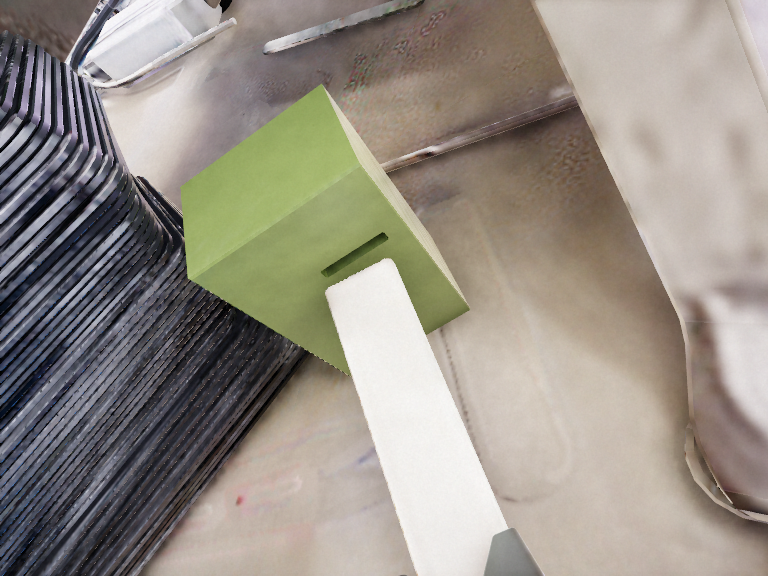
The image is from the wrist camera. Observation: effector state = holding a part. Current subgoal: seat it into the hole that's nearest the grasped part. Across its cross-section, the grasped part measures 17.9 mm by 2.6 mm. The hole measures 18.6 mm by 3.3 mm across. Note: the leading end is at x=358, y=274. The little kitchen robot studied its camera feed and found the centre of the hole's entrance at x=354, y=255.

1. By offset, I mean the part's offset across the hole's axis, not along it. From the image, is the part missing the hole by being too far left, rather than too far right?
Yes
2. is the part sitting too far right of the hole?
no
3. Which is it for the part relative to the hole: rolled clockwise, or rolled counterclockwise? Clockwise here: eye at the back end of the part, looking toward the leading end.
Clockwise
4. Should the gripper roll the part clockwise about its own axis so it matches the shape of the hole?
No
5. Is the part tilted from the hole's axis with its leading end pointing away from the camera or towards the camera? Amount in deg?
Towards, 8 deg
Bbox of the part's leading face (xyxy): [323, 254, 393, 293]
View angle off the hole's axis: 48 deg
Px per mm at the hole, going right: 4.1
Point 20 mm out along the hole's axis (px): x=378, y=318
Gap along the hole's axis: 6.0 mm
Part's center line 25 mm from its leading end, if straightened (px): x=391, y=362
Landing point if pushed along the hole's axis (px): x=351, y=256
